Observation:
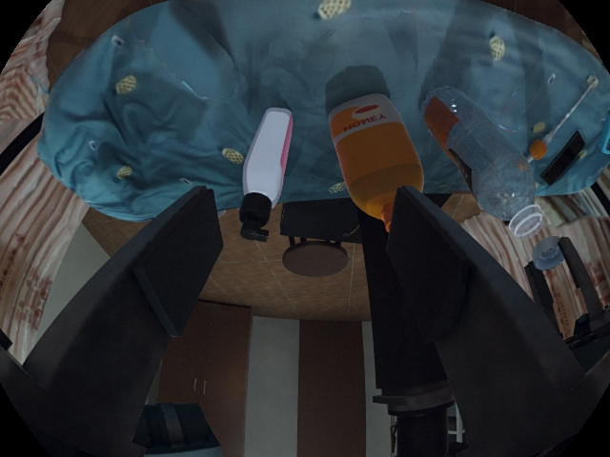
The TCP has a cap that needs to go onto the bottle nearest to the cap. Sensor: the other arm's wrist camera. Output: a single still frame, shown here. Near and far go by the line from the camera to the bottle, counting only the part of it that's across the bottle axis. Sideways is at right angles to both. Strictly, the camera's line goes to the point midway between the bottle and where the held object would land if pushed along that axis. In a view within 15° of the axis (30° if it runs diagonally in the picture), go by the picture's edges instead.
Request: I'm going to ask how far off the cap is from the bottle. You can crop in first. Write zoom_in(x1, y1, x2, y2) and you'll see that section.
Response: zoom_in(490, 190, 590, 290)
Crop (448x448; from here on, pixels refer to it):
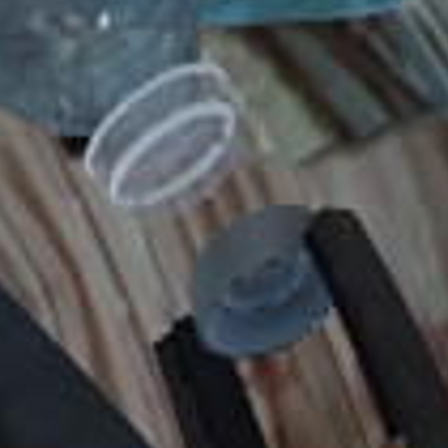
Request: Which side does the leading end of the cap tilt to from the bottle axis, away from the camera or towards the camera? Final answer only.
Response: Away
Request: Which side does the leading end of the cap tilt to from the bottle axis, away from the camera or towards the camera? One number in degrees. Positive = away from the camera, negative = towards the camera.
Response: +17
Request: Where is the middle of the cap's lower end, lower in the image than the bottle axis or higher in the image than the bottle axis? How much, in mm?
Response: 6.6 mm higher
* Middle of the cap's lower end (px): (256, 259)
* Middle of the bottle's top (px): (187, 183)
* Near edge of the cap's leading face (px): (239, 215)
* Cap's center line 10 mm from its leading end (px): (269, 301)
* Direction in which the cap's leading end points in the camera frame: [0.31, -0.73, 0.61]
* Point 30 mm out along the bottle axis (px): (244, 307)
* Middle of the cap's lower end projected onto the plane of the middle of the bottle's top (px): (208, 162)
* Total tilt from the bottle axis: 18°
